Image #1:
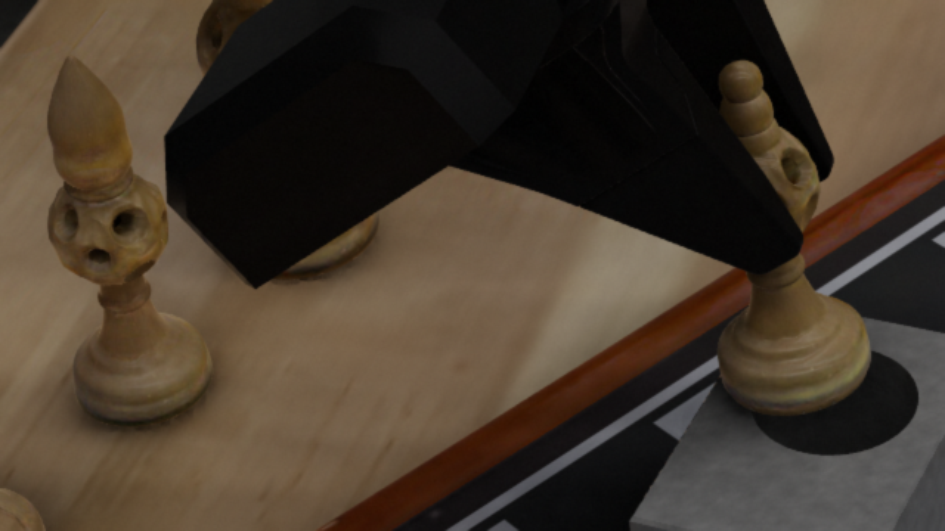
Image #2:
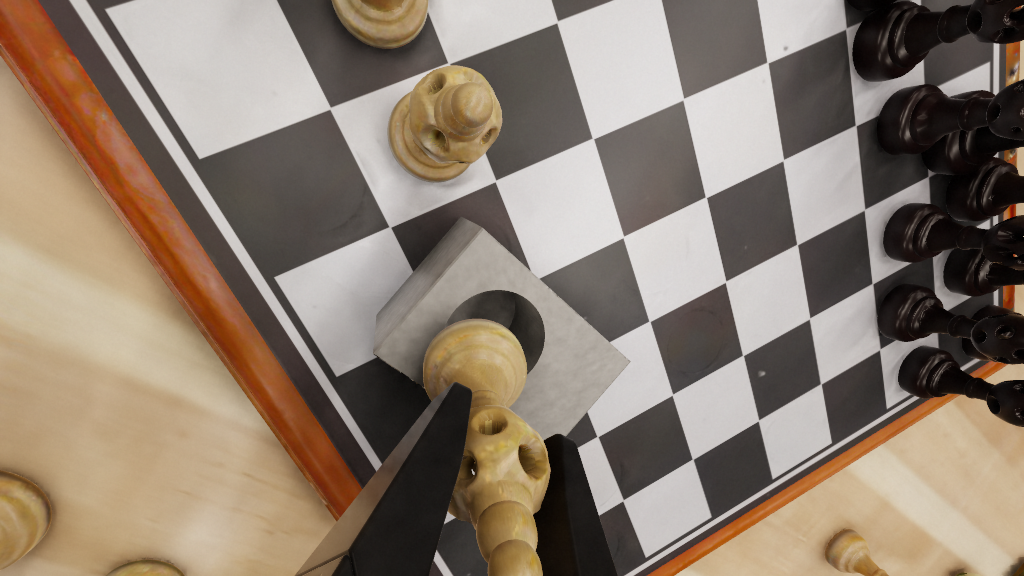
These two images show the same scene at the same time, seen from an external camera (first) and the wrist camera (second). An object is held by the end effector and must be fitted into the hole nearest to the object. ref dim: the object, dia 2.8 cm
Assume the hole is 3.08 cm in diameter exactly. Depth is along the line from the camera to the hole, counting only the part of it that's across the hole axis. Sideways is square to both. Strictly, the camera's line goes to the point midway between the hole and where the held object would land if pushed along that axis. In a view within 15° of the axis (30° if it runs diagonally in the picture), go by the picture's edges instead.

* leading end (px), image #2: (474, 361)
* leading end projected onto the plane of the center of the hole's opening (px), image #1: (799, 385)
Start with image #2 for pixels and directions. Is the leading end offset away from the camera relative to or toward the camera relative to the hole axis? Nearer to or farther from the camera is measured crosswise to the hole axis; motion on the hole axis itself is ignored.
away
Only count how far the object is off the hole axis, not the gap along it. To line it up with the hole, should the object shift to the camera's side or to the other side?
the camera's side
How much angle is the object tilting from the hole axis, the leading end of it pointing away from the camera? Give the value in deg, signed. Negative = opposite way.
0
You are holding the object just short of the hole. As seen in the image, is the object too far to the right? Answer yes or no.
No
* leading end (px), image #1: (798, 374)
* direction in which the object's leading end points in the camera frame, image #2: [-0.15, -0.31, 0.94]
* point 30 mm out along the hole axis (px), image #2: (525, 389)
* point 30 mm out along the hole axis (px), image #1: (824, 272)
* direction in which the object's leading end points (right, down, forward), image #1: [0.22, 0.82, 0.52]
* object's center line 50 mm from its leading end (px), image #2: (494, 496)
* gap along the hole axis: 2.6 mm
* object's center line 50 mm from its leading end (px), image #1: (751, 147)
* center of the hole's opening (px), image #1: (834, 399)
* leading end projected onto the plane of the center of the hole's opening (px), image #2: (472, 358)
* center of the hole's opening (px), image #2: (494, 341)
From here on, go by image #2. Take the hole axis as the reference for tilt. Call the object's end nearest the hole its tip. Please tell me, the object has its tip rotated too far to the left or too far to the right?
Too far to the right.
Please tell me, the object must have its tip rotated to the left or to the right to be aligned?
To the left.
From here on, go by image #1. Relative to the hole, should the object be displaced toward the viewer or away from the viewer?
Toward the viewer
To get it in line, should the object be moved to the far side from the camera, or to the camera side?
To the camera side, 5.0 mm.
